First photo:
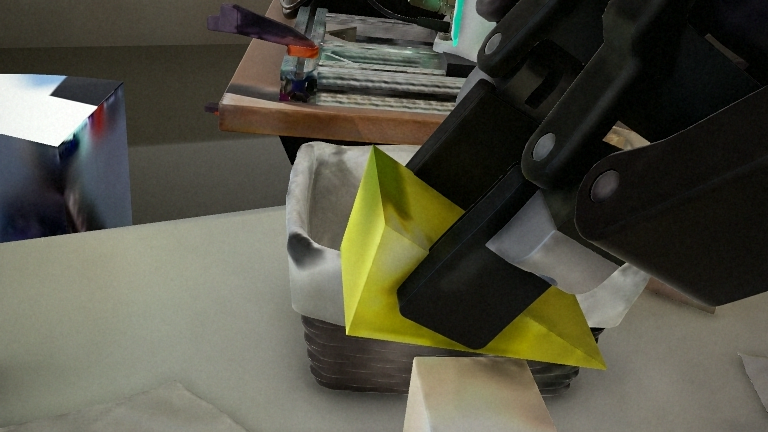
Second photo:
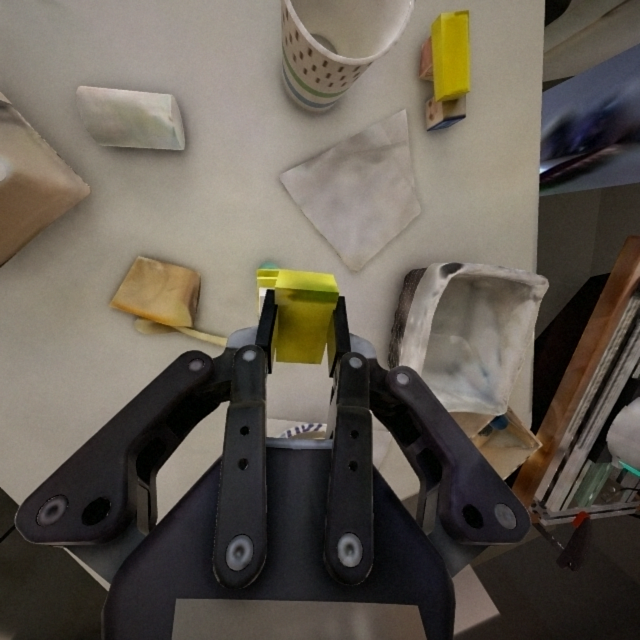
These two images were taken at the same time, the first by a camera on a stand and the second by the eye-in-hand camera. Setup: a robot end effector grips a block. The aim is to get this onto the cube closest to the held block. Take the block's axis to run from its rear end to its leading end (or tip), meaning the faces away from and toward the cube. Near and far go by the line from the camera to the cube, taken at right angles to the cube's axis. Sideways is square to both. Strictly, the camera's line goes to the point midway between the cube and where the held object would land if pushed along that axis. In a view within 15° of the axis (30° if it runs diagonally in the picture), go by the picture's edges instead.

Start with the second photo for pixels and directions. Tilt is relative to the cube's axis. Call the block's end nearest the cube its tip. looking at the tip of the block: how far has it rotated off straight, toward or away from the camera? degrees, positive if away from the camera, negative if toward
-5°

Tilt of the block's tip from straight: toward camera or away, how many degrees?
Toward, 5°

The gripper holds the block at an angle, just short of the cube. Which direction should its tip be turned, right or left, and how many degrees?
Left, 12 degrees

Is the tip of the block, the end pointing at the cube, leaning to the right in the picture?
Yes

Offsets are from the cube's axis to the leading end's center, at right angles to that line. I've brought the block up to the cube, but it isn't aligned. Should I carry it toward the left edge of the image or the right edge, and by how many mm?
The left edge, 11.1 mm

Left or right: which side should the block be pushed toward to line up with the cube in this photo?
left
